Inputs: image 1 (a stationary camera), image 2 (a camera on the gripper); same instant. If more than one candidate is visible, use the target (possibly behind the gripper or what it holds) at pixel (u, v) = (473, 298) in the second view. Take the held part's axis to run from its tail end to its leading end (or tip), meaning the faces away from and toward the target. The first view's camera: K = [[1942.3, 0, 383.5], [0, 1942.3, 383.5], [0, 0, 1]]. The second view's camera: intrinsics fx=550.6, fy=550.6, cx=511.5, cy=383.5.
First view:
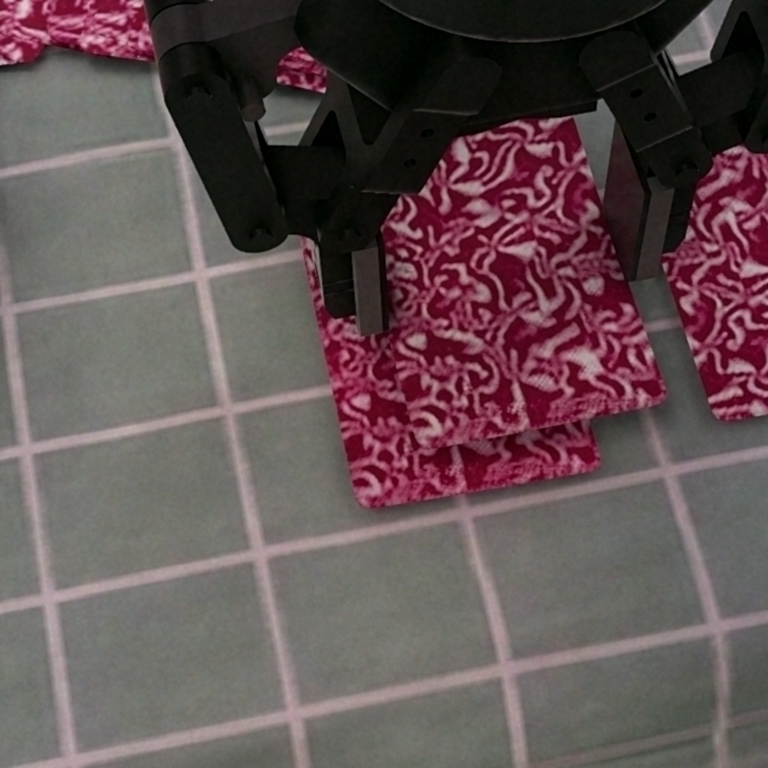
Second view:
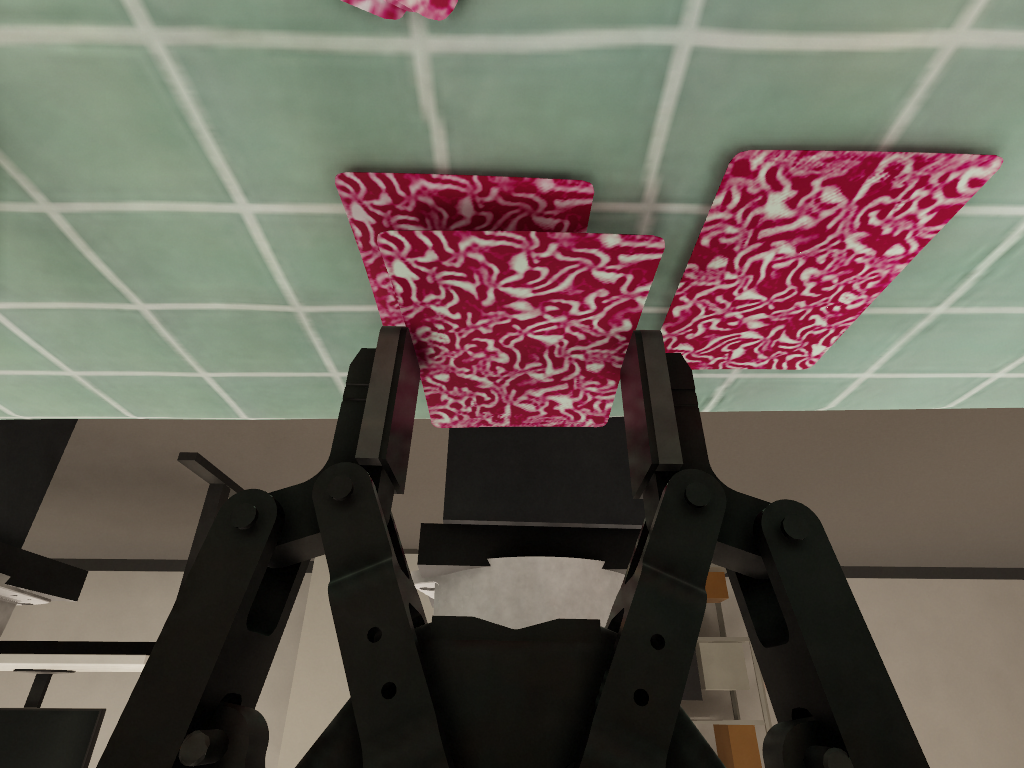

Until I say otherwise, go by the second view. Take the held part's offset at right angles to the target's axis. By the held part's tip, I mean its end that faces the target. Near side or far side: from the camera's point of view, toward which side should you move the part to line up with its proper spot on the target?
Far side
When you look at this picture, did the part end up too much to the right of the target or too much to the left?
right
